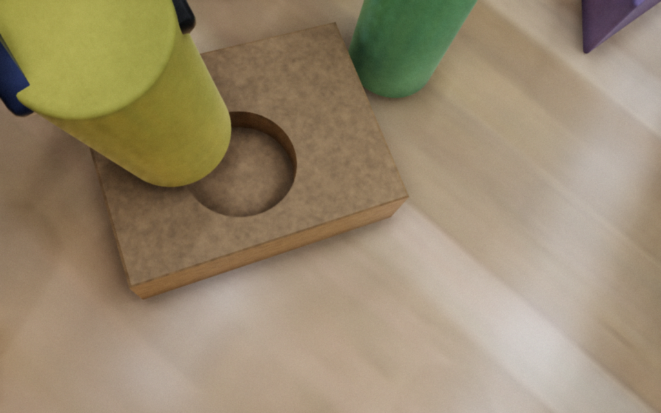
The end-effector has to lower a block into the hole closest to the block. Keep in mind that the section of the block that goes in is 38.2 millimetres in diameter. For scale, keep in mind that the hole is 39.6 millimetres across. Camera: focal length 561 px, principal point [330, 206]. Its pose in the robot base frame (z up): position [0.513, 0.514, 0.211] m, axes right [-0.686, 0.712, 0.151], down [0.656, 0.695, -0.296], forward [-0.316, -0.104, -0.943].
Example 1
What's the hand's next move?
Tilt the block's top 9 degrees right and 7 degrees away from the camera, pivoting on its bottom. Shift the block 20.3 mm right and 10.5 mm towards the camera. Then push it straight in.
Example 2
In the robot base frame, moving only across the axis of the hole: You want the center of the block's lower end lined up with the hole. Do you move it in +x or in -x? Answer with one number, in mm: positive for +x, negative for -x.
-10.5
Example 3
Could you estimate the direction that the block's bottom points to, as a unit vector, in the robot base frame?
[-0.20, 0.00, -0.98]
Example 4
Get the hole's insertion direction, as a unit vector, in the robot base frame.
[0.00, 0.00, -1.00]
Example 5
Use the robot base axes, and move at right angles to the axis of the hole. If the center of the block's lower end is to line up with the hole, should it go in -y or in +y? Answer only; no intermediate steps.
+y
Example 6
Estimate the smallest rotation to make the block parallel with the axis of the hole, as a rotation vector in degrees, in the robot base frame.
[0, -12, 0]
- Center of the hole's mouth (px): [240, 162]
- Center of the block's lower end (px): [174, 131]
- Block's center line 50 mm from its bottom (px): [120, 72]
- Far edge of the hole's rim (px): [232, 111]
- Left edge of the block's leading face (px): [116, 140]
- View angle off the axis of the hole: 22 degrees
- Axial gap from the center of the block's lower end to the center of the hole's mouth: 8.2 mm
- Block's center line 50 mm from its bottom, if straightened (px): [151, 46]
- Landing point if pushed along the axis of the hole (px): [176, 141]
